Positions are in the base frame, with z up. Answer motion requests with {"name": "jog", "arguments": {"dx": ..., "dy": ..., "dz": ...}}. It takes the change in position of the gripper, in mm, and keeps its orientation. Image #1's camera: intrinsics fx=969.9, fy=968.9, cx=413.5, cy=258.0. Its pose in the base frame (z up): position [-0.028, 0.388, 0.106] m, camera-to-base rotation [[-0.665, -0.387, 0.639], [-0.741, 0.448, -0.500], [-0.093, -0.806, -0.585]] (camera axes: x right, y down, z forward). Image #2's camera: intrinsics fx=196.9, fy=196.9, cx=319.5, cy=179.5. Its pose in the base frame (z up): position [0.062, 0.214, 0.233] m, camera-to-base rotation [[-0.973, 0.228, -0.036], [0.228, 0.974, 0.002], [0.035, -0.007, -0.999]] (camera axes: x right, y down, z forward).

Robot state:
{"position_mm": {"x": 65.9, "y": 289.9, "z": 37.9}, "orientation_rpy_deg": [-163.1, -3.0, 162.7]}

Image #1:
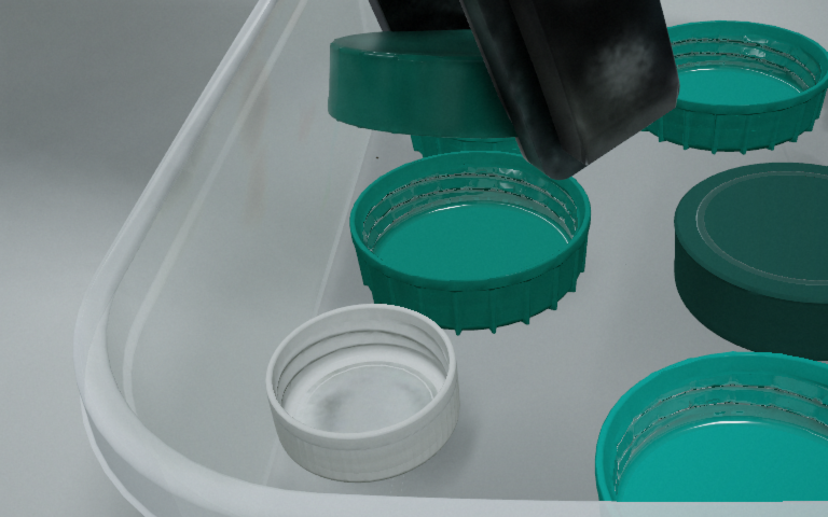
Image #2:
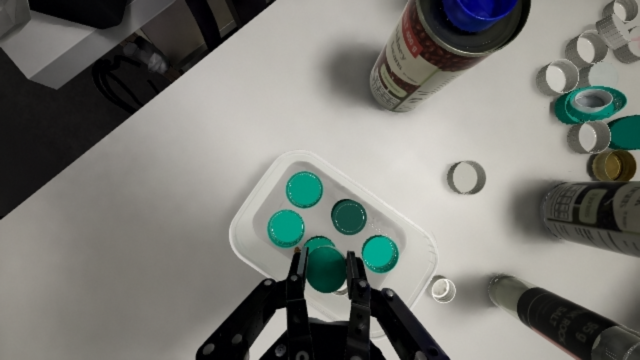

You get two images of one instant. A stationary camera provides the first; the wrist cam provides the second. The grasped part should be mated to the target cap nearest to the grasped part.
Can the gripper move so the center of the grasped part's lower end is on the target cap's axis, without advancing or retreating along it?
{"name": "jog", "arguments": {"dx": 6.2, "dy": -4.6, "dz": 0.0}}

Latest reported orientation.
[-163.1, -3.0, 162.7]
